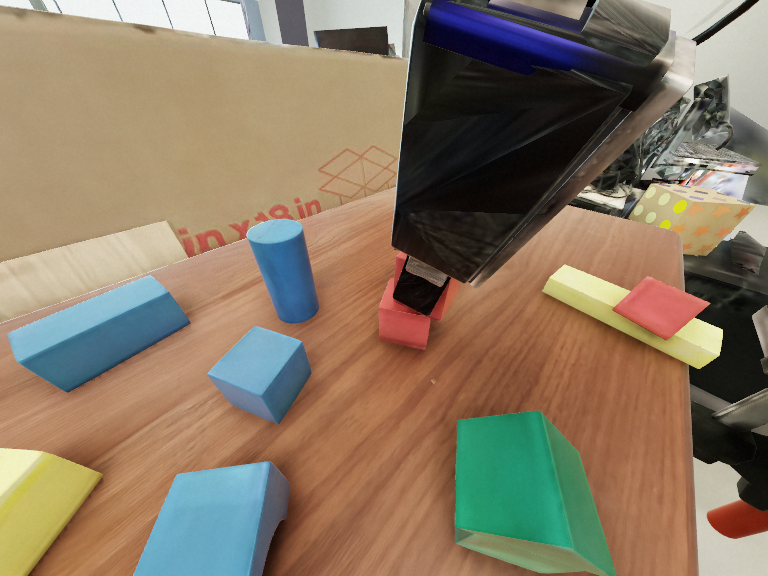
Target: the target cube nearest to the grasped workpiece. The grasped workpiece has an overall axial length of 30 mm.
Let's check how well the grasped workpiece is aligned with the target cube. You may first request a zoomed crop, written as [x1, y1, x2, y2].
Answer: [360, 230, 510, 380]
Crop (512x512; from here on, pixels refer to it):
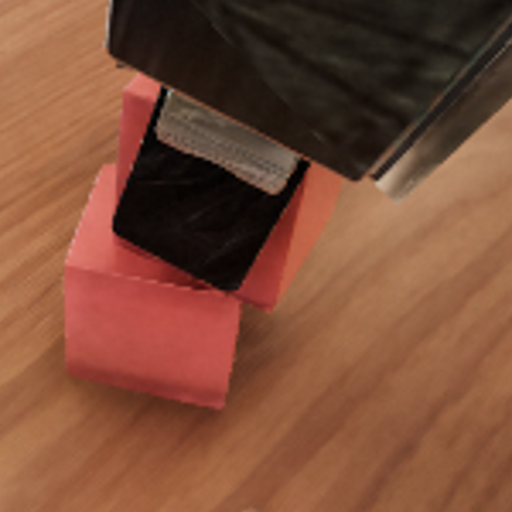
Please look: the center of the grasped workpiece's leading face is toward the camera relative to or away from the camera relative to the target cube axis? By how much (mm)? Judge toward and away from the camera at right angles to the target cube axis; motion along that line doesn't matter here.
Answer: 0 mm
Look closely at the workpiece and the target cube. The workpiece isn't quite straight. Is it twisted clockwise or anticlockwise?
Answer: clockwise
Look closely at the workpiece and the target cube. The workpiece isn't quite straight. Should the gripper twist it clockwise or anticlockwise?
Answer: anticlockwise
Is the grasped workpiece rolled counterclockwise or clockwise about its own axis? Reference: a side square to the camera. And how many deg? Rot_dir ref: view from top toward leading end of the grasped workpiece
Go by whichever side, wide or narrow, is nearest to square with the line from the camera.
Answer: Clockwise, 17°
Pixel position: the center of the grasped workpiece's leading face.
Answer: [224, 228]
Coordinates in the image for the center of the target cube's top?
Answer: [167, 223]
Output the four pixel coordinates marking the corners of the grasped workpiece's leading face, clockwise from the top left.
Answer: [187, 157], [333, 214], [271, 317], [109, 243]
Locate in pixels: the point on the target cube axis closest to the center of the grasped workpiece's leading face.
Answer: [167, 220]
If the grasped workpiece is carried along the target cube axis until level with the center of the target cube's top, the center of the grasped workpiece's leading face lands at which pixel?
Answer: [224, 231]
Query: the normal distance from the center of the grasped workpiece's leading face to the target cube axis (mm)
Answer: 10 mm
